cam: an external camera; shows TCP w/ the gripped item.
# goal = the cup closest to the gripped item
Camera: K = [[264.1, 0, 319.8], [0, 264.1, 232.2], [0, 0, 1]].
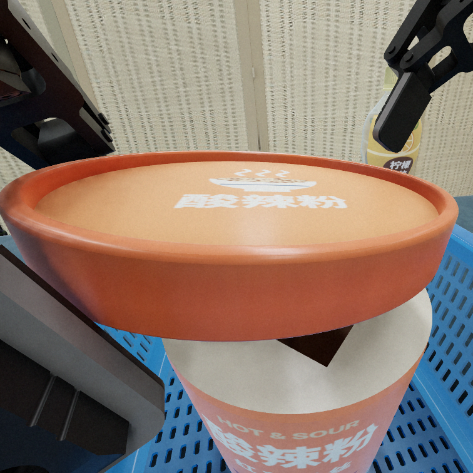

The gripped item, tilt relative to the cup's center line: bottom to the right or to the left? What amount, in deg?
Left, 4°
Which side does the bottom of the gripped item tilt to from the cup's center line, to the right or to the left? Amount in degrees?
Left, 4°
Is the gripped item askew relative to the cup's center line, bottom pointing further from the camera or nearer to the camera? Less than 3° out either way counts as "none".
Nearer
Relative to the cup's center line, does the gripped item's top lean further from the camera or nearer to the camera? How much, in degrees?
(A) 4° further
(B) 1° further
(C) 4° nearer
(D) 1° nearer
A
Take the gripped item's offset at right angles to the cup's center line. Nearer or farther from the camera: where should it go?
farther
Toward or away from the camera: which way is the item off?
Toward the camera
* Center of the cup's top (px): (301, 283)
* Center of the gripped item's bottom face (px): (266, 218)
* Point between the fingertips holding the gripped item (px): (148, 312)
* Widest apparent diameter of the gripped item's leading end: 407 px
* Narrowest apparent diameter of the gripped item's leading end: 161 px
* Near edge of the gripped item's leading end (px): (250, 343)
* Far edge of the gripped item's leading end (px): (270, 182)
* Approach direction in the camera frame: [-0.02, 0.89, 0.45]
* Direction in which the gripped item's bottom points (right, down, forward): [-0.08, 0.92, 0.38]
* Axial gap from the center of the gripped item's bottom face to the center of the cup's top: 34.3 mm
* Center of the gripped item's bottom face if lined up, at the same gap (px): (300, 211)
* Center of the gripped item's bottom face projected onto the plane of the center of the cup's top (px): (272, 293)
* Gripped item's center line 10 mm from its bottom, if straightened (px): (264, 191)
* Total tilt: 5°
